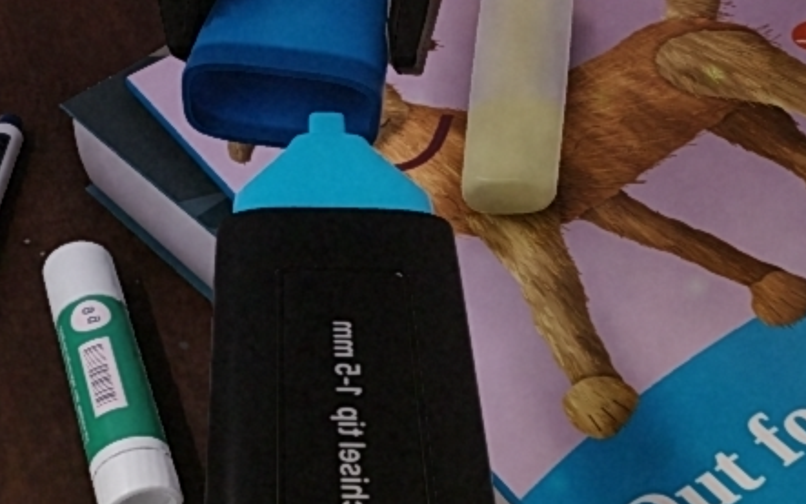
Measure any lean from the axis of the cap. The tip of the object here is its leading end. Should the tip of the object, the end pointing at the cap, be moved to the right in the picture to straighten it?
Yes
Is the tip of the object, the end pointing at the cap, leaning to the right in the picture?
No
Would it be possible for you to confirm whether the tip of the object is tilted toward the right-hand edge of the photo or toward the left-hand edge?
It is tilted toward the left-hand edge.
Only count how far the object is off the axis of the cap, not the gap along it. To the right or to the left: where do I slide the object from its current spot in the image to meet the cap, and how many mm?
To the left, 6.2 mm
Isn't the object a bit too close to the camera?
Yes
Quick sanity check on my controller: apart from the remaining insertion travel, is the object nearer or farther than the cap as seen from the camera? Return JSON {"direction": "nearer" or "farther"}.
{"direction": "nearer"}
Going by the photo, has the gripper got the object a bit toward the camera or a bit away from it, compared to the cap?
A bit toward the camera, 1.9 mm.
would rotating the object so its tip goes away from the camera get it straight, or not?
no
